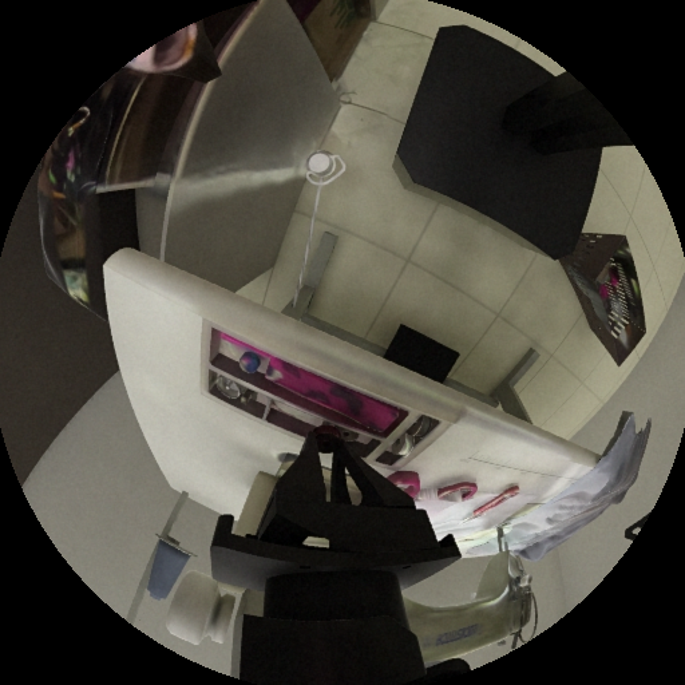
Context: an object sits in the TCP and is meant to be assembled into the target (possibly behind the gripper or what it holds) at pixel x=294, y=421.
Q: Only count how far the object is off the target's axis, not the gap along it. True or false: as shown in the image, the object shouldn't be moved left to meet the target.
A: False
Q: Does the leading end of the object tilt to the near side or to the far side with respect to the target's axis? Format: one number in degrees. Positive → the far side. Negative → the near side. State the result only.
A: 10
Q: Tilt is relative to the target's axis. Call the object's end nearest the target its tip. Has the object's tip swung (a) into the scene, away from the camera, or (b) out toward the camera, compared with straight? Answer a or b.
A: a
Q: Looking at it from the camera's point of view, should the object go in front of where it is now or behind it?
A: behind
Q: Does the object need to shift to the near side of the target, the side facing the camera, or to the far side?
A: far
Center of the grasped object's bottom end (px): (326, 435)
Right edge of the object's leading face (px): (340, 437)
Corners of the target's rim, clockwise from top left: (271, 398), (328, 422), (315, 441), (264, 420)
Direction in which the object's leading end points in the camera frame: [-0.05, -0.40, 0.92]
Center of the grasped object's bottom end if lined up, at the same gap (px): (291, 431)
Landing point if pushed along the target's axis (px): (328, 425)
